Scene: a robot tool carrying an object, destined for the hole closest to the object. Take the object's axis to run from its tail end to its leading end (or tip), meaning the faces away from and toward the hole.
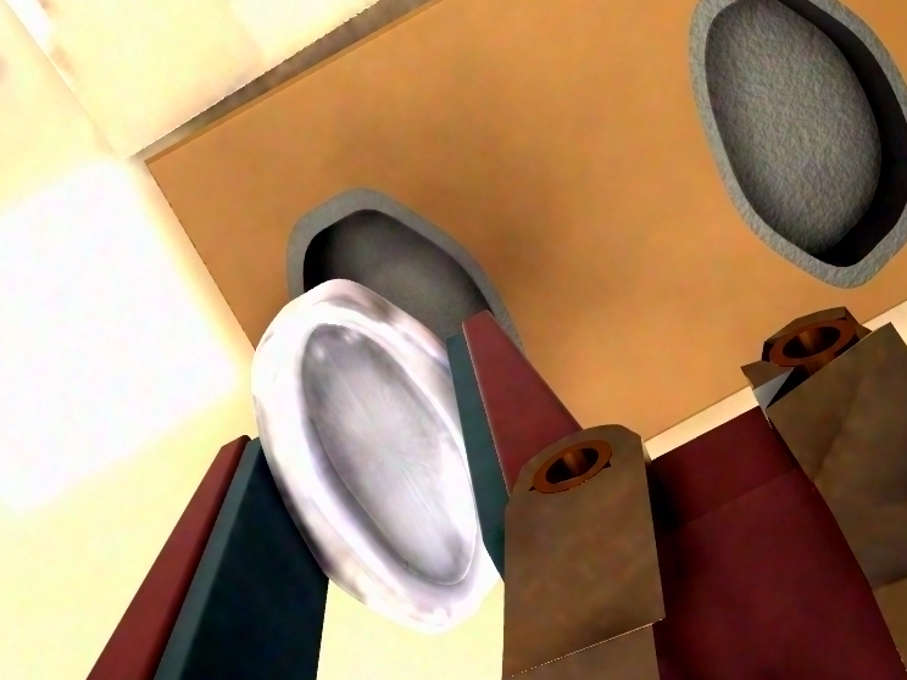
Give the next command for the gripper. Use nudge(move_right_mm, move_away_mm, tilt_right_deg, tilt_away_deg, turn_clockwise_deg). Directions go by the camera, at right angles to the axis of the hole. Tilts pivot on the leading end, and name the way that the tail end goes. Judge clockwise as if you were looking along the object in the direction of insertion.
nudge(3.6, -5.5, 0, 2, 0)
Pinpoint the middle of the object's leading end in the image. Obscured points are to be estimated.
[388, 429]
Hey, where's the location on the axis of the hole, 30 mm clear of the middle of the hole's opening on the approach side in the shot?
[413, 410]
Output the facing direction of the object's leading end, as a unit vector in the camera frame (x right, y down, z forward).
[-0.02, -0.06, 1.00]
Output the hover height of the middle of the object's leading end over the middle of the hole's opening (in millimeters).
22.7
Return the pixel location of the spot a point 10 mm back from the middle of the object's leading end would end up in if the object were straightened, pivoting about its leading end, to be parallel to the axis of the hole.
[388, 457]
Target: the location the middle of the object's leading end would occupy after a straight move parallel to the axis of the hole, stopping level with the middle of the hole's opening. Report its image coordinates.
[389, 377]
